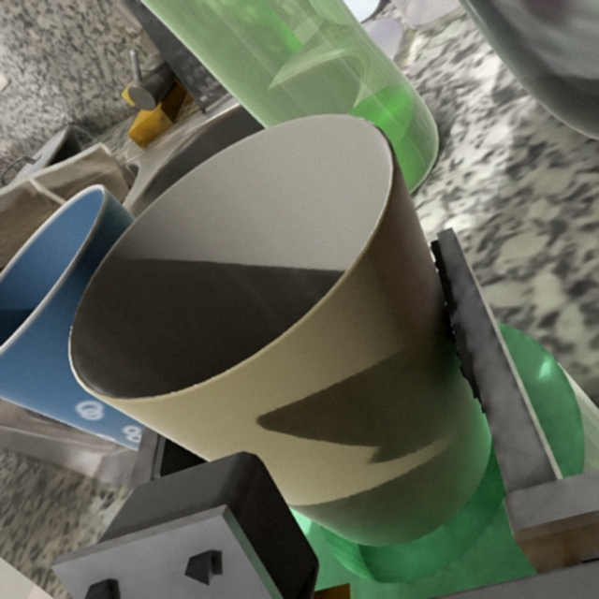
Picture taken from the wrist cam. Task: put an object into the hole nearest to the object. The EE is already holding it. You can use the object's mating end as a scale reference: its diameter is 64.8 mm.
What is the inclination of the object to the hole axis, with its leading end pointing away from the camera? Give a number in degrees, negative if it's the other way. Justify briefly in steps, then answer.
Leading end at (395, 451)
50 mm back along its center line: (314, 354)
If it were straight, that would be at (286, 366)
The difference has a component of 12.4 px closer to the camera
At about 2.17 px/mm, that's 12.4 / 2.17 = 5.7 mm
Its rear end leans asin(5.7 / 50) = 7° that way, so its leading end points farther from the camera
So: +7

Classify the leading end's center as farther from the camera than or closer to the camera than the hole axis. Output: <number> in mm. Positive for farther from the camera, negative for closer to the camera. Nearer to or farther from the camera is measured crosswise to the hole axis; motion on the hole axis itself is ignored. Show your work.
Leading end at (395, 451), hole at (406, 463)
Gap along the axis ≈ 7.4 mm
Pushed straight in, it lands at (409, 461)
Its miss has a component of 1.0 px closer to the camera
Scale that way ≈ 2.46 px/mm
Offset = 1.0 / 2.46 = 0.4 mm
So: -0.4

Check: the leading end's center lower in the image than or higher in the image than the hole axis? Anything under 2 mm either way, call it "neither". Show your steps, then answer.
Leading end at (395, 451), hole at (406, 463)
Gap along the axis ≈ 7.4 mm
Pushed straight in, it lands at (409, 461)
Its miss has a component of 3.5 px up in the image
Scale that way ≈ 3.26 px/mm
Offset = 3.5 / 3.26 = 1.1 mm
So: neither

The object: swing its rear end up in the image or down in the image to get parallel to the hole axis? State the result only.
down
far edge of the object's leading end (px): (339, 406)
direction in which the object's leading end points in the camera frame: [0.50, 0.64, 0.59]
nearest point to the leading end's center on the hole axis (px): (392, 453)
